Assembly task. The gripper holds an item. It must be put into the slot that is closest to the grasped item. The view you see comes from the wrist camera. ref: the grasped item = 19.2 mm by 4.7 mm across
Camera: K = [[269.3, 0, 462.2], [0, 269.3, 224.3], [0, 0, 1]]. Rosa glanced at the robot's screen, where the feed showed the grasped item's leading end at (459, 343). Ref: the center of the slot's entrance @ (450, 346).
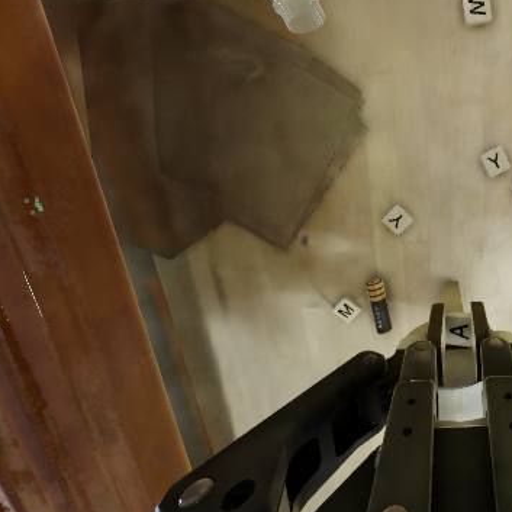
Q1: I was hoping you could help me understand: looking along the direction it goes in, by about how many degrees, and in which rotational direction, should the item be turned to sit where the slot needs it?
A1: 12.7° counterclockwise
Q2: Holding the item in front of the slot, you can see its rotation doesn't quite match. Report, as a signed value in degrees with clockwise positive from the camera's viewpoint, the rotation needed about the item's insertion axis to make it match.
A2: -12.7 degrees
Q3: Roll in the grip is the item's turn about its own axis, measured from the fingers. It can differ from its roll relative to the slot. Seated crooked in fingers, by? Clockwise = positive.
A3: +12.6°
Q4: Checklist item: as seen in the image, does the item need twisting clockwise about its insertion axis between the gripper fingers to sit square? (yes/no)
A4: No
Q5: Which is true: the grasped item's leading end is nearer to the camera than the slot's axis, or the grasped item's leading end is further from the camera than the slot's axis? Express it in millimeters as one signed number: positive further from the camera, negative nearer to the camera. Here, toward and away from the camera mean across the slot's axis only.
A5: -3.1
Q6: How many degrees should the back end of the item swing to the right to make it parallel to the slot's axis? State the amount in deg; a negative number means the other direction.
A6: -0.2
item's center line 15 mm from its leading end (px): (458, 320)
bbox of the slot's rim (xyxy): [432, 342, 467, 350]
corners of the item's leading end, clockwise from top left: (444, 339), (476, 342), (475, 348), (442, 344)
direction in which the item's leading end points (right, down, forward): [0.02, 0.96, 0.27]
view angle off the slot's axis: 52.3 degrees
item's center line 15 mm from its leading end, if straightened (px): (458, 320)
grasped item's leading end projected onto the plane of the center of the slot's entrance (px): (459, 349)
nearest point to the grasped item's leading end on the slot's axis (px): (450, 340)
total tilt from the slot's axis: 2.0 degrees
